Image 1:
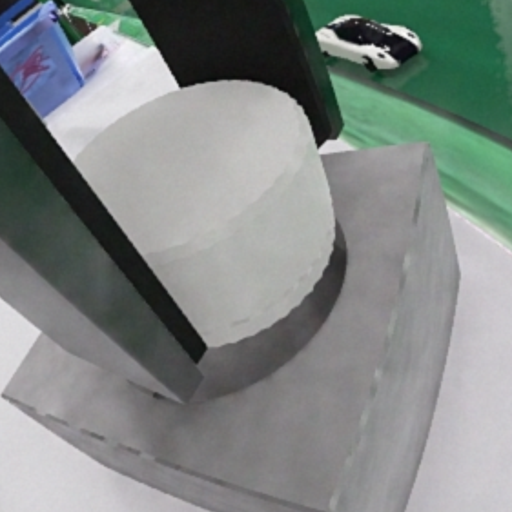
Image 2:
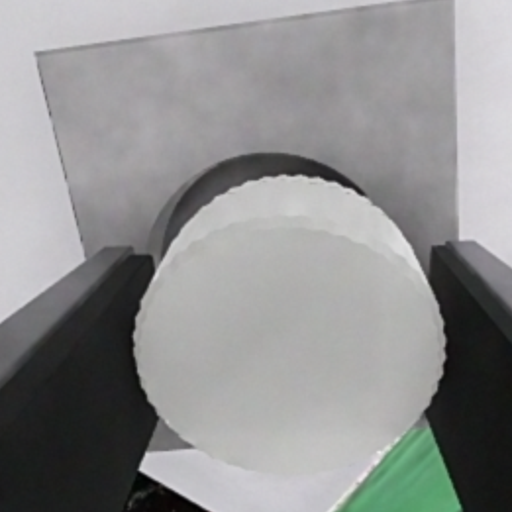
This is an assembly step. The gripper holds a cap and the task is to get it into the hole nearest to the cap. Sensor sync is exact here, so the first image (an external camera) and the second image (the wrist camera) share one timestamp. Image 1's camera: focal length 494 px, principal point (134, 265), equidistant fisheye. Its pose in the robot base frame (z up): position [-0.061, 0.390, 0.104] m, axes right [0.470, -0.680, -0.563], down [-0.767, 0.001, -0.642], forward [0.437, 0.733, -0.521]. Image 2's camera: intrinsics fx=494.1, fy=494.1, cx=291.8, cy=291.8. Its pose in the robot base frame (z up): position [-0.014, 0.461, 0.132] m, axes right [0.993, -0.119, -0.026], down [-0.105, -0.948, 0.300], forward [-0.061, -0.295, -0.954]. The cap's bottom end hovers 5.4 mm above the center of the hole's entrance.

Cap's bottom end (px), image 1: (214, 244)
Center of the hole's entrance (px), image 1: (219, 283)
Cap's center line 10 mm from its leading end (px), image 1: (190, 199)
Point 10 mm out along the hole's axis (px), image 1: (187, 241)
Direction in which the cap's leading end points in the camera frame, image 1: [0.44, 0.63, 0.64]
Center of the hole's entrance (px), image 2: (270, 286)
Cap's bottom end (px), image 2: (290, 297)
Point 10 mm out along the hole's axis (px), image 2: (266, 305)
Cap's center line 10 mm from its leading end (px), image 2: (290, 331)
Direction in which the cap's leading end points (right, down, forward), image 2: [0.01, -0.46, 0.89]
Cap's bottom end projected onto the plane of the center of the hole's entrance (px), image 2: (291, 287)
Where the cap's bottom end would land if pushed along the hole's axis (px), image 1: (230, 266)
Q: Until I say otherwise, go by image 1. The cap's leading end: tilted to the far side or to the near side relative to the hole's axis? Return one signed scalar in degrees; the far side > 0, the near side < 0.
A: 7.7
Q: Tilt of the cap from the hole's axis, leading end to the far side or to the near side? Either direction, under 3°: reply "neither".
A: Far side
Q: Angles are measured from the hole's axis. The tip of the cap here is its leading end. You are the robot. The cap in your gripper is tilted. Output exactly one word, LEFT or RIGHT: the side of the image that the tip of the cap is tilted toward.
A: LEFT
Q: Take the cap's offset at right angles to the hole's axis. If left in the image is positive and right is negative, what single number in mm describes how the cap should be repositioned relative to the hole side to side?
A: +3 mm
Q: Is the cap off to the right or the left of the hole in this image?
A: The right
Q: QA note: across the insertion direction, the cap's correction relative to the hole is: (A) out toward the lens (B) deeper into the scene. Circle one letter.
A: A
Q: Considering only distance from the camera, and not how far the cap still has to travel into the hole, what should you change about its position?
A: Move it closer to the camera
